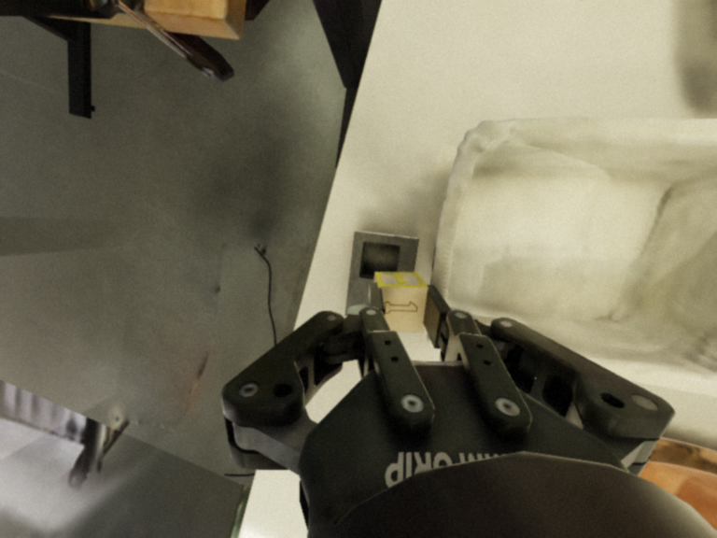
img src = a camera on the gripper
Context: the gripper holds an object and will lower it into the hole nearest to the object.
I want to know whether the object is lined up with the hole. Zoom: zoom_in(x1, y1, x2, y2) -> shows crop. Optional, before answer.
zoom_in(340, 220, 460, 340)
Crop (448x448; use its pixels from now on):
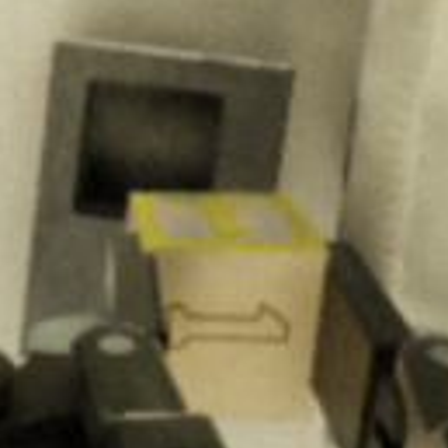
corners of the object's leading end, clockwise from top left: [128, 189], [289, 193], [276, 342], [122, 340]
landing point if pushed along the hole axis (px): [208, 229]
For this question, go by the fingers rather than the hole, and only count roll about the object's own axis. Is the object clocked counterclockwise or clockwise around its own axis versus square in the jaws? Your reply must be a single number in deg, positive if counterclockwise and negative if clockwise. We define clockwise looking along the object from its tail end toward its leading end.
1
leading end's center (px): [204, 268]
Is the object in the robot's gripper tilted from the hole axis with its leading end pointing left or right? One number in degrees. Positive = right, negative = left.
-9
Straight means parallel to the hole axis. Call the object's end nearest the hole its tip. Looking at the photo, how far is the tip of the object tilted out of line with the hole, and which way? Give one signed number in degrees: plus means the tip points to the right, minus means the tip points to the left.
-9°
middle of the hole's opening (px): [146, 155]
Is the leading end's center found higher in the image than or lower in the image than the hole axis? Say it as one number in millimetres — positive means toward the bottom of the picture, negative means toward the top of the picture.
16.5
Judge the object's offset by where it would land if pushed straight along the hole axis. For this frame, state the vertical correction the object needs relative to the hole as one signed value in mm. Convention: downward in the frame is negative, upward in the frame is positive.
+16.5 mm
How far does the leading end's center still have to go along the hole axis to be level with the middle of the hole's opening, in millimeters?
Hard to tell when looking along the axis: probably 24 to 48 mm. A look from the side would settle it.
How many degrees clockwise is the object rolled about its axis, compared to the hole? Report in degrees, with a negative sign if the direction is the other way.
-5
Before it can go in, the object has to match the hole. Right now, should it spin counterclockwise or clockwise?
clockwise
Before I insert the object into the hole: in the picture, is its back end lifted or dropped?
Dropped
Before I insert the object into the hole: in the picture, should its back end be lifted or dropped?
Lifted
